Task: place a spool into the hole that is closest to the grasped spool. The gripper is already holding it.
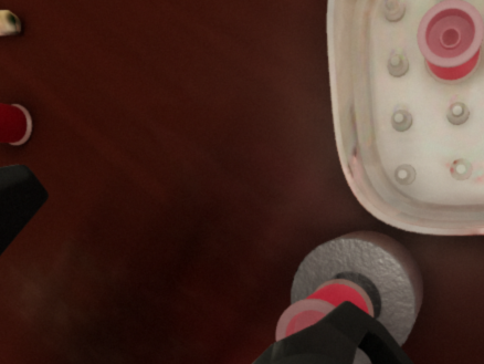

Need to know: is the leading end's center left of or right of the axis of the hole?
right
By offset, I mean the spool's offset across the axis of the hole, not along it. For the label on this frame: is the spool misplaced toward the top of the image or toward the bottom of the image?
Top
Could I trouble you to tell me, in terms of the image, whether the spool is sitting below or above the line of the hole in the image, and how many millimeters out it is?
Above, 2.8 mm
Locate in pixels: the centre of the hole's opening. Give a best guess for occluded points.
(350, 302)
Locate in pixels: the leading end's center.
(341, 311)
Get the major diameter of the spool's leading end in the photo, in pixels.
68 px
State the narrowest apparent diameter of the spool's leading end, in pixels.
62 px
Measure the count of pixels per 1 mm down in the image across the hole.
2.5
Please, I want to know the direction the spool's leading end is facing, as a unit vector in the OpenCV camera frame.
[0.27, -0.06, 0.96]
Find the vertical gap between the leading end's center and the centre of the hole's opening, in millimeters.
21.5 mm
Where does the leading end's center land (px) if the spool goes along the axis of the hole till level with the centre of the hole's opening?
(357, 295)
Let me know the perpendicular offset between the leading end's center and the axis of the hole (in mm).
3.9 mm
